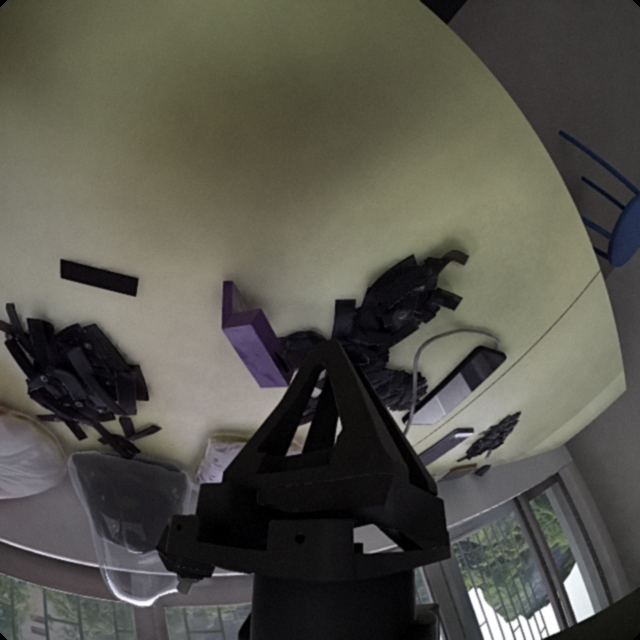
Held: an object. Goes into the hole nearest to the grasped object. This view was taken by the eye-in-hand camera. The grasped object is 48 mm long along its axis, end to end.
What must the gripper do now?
Tilt the object's back end 10.2 degrees to the far side, pivoting on its leading end. Then push it straight in.
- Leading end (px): [287, 361]
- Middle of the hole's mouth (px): [282, 361]
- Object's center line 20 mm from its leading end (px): [316, 358]
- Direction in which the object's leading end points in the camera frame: [-0.83, 0.14, 0.55]
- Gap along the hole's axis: 3.0 mm
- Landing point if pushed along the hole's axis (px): [282, 361]
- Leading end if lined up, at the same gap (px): [286, 361]
